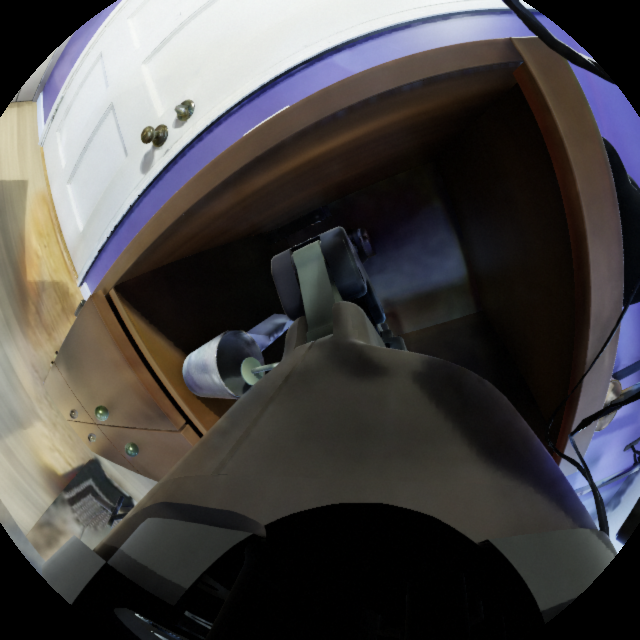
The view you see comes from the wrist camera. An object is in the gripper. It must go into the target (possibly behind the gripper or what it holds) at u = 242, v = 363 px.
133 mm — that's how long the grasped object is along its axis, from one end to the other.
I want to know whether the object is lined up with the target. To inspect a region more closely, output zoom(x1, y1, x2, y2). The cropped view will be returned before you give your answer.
zoom(160, 320, 300, 460)
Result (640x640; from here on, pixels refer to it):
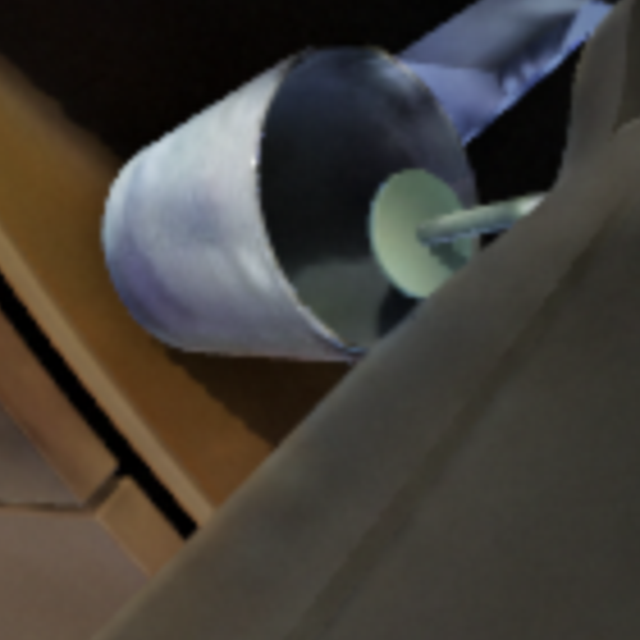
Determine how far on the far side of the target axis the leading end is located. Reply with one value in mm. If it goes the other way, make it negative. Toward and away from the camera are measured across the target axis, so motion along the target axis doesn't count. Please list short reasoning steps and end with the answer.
Leading end at [418, 234], target at [377, 198]
Gap along the axis ≈ 9.8 mm
Pushed straight in, it lands at [383, 242]
Its miss has a component of 4.9 px toward the camera
Scale that way ≈ 3.28 px/mm
Offset = 4.9 / 3.28 = 1.5 mm
So: -1.5
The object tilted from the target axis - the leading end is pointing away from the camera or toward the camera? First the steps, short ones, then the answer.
If it were straight, the object would be seen about 48° from end-on
It's seen about 42° from end-on
Its rear end leans 48 - 42 = 6° toward the camera, so its leading end points away from the camera
So: Away
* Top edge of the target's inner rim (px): [340, 48]
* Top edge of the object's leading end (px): [401, 171]
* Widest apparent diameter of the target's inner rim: 310 px
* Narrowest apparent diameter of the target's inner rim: 207 px
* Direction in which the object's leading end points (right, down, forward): [-0.82, 0.27, 0.50]
